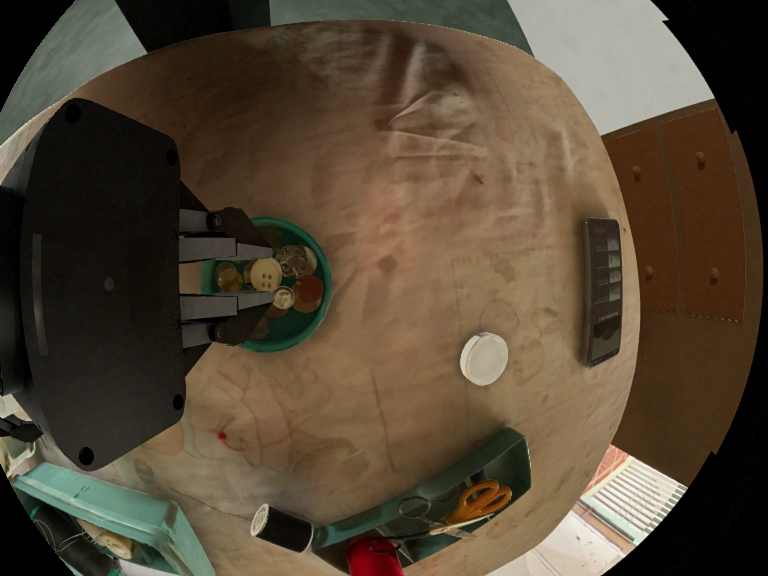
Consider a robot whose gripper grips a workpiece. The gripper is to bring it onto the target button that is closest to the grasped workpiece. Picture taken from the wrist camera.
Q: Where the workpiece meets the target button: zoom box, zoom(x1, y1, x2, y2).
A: zoom(220, 200, 320, 300)
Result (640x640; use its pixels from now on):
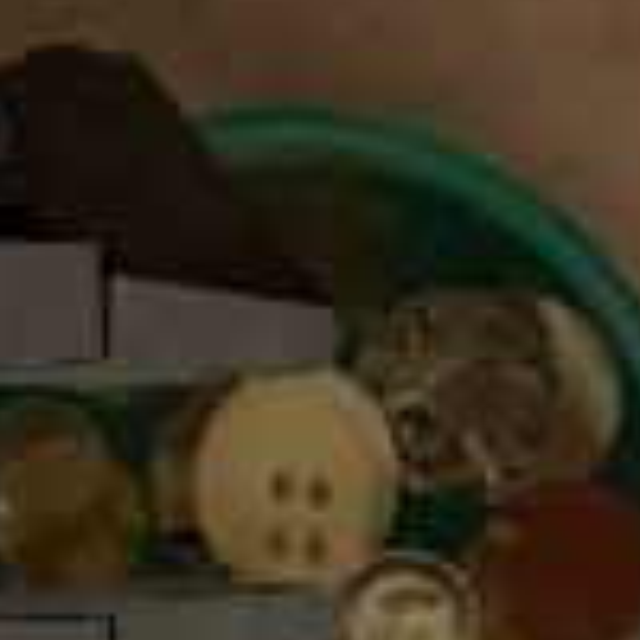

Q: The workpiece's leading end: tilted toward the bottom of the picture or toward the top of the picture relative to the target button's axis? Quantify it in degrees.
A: Hard to tell from this view: somewhere between 26° up and 13° down. I'd look again from closer, or from another side.

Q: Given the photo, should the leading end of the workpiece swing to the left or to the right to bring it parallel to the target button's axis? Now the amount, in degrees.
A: Hard to tell from this view: probably between 47° left and 7° left. A closer look or another angle would help.

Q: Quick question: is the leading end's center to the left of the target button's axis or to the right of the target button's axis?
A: Right

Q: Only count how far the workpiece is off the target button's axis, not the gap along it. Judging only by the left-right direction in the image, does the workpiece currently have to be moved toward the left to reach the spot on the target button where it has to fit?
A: Yes
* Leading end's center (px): (302, 482)
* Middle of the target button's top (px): (254, 482)
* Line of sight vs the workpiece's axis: 20°
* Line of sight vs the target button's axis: 10°
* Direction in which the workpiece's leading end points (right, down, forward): [-0.05, -0.05, 1.00]
